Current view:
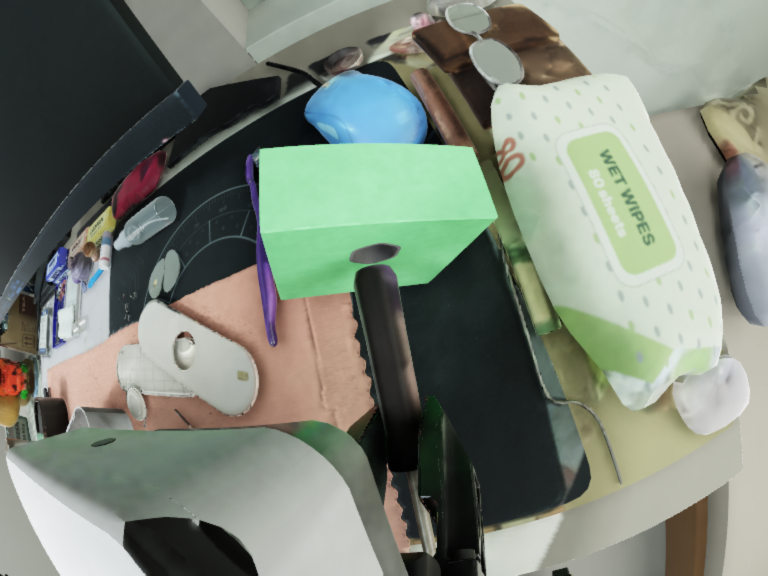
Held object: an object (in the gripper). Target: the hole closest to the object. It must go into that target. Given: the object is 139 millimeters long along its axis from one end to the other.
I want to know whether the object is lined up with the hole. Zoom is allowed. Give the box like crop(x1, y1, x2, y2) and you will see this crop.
crop(290, 180, 550, 440)
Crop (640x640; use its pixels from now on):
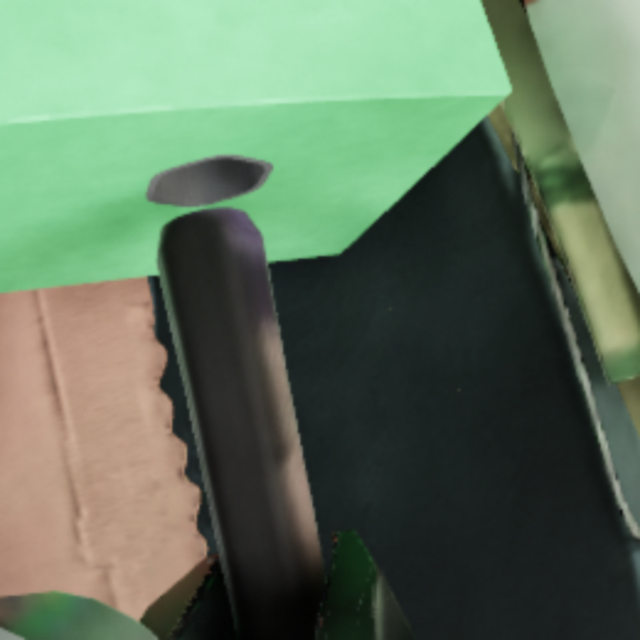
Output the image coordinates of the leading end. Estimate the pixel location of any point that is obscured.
(202, 218)
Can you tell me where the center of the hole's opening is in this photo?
(208, 182)
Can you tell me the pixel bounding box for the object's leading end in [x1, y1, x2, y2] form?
[158, 199, 246, 235]
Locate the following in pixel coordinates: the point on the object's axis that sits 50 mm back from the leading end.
(259, 498)
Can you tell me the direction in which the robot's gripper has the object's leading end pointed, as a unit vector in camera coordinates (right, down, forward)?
[-0.19, -0.94, 0.29]
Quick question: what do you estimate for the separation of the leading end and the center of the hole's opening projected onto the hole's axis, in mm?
6.6 mm
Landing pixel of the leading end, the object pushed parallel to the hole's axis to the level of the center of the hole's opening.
(196, 184)
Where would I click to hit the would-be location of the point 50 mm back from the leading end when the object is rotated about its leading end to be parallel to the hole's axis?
(254, 499)
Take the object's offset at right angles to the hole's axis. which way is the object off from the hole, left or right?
left
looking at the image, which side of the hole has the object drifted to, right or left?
left
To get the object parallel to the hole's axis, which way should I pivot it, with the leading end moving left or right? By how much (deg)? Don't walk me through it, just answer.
Right, 1°
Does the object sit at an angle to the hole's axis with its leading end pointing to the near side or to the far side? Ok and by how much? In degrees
Far side, 2°
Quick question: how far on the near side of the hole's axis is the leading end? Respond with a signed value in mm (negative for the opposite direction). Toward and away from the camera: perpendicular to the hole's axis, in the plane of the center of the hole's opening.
+0.3
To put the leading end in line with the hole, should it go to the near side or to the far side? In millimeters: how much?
Far side, 0.3 mm
